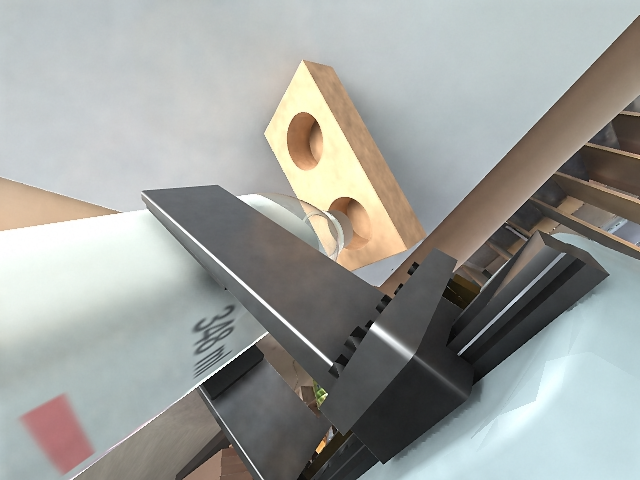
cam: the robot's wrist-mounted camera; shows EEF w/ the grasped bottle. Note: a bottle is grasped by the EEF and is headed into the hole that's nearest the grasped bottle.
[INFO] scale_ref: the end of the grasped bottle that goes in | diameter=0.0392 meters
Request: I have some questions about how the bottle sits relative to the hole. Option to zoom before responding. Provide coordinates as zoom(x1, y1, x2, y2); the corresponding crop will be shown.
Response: zoom(110, 110, 420, 420)
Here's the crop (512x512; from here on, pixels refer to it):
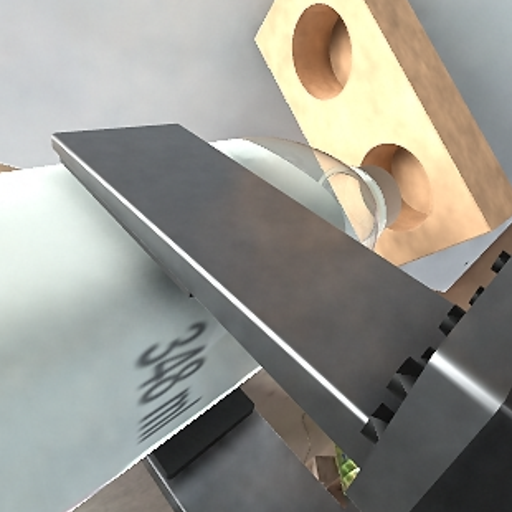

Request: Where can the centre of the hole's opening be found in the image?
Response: (392, 188)

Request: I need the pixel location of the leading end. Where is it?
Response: (372, 197)

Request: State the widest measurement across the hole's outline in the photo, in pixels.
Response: 92 px

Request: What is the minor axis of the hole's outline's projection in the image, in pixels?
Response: 69 px

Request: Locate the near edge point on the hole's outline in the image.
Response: (426, 173)

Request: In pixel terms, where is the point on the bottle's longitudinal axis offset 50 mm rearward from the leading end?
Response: (304, 226)

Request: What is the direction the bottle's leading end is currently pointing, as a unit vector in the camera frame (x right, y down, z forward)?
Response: [0.59, -0.26, 0.77]

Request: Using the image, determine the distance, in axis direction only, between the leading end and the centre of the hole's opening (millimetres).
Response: 6.0 mm

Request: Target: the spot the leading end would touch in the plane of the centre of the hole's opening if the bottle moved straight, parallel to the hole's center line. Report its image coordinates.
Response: (380, 194)

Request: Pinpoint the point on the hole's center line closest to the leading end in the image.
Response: (384, 192)

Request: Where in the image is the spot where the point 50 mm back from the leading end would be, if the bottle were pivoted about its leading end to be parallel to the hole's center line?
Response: (292, 232)

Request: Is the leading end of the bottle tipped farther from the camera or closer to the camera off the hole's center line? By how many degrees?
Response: Farther, 10°

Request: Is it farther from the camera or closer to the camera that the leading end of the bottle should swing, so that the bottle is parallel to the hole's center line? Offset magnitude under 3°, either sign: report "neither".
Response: Closer

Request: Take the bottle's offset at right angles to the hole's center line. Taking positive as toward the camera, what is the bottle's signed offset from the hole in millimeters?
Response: -9.2 mm

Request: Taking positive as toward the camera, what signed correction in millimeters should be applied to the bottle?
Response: +9.2 mm
